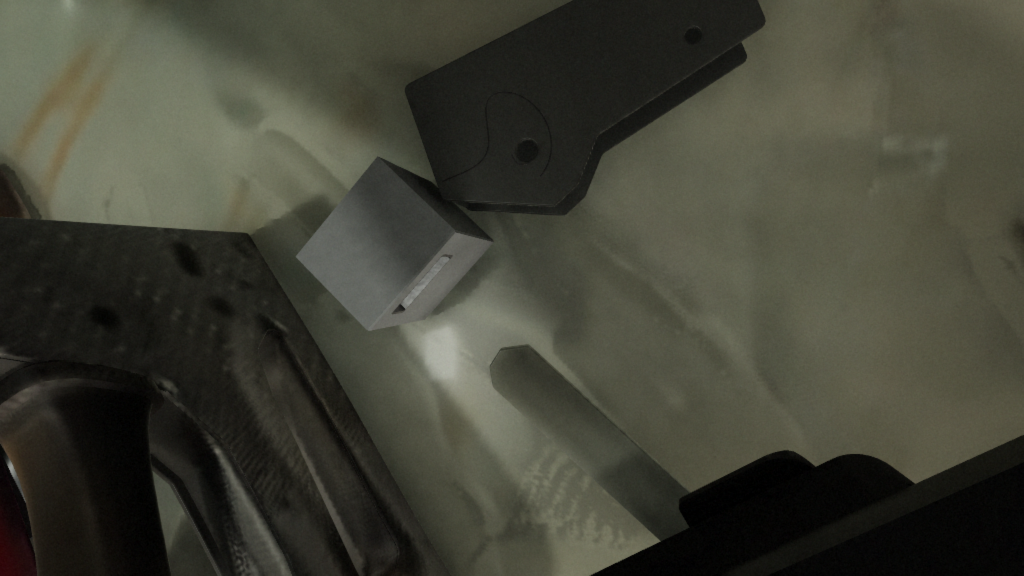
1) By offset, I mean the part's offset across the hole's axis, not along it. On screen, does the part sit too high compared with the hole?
Yes
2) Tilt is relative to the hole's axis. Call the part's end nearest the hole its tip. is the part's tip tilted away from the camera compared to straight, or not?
no
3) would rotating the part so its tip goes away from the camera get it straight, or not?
yes
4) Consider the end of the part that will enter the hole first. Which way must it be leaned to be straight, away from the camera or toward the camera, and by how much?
Away from the camera, 8°
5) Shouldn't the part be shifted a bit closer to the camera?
No
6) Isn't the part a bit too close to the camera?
Yes
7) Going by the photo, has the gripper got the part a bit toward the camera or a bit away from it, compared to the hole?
A bit toward the camera, 3 mm.
